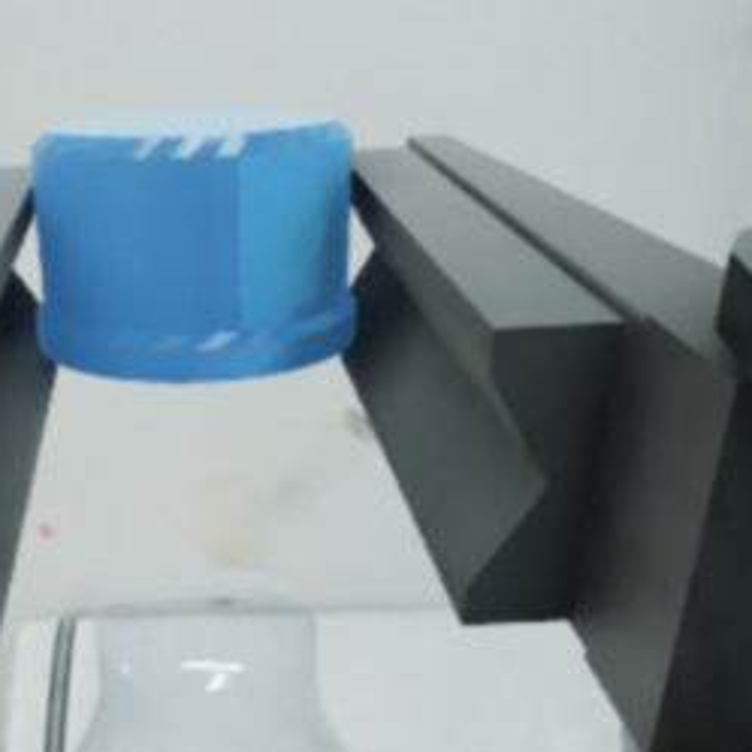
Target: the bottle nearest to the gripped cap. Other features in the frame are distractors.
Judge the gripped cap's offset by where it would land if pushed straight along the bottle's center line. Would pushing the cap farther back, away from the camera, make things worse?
Yes
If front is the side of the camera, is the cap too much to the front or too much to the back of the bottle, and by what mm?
Too much to the back, 2.4 mm.
